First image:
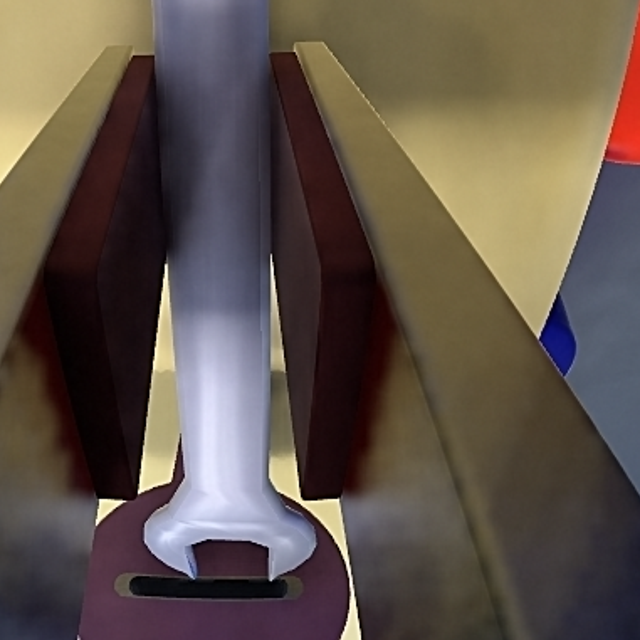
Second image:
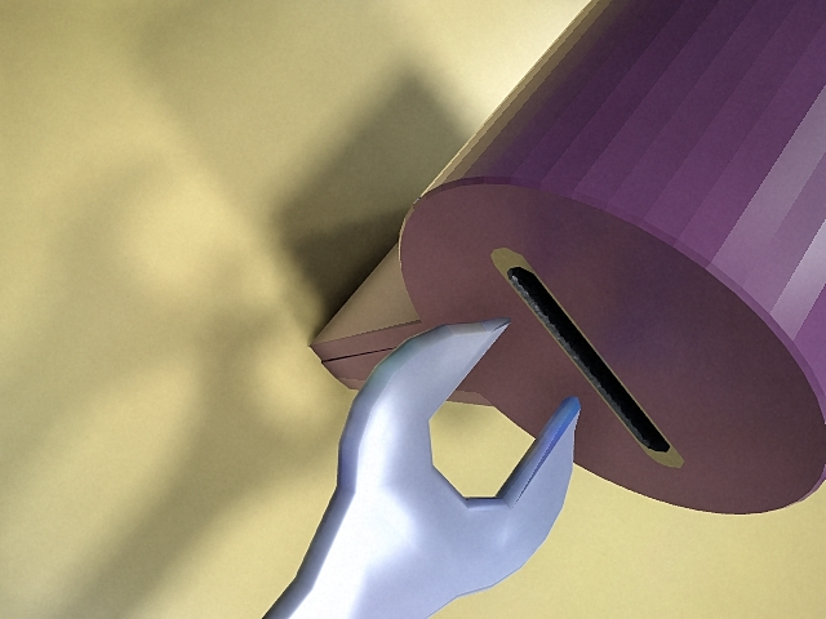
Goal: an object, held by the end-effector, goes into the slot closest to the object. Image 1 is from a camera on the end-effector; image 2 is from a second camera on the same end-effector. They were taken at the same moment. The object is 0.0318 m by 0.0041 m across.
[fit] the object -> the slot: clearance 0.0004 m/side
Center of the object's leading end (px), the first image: (231, 575)
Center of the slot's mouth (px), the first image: (208, 588)
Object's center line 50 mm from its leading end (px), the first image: (227, 438)
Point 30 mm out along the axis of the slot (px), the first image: (200, 538)
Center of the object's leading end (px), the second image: (543, 357)
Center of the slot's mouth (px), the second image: (590, 364)
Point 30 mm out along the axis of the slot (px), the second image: (455, 564)
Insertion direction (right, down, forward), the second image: [0.57, -0.70, 0.43]
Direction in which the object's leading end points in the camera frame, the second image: [0.63, -0.71, 0.33]
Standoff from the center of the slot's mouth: 3.5 mm
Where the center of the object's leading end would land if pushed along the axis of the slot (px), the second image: (557, 337)
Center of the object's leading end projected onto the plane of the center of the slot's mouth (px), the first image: (232, 580)
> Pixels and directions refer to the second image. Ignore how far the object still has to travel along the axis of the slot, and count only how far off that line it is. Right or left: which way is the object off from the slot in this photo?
It's off to the left.
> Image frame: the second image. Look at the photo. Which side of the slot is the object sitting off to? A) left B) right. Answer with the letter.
A
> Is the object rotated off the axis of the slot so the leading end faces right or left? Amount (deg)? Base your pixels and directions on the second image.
Right, 3°
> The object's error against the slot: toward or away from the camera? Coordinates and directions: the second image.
Toward
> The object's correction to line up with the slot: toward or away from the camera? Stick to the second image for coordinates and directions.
Away
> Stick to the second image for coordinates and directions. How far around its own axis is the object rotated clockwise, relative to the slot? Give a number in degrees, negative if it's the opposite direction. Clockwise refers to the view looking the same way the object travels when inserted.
3
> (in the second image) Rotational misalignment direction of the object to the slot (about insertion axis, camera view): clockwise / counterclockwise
clockwise
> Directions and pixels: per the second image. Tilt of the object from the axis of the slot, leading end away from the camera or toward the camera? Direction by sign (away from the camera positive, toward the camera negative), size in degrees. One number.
-5
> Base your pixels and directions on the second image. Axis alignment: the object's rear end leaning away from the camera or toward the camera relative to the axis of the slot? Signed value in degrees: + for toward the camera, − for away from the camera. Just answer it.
-5
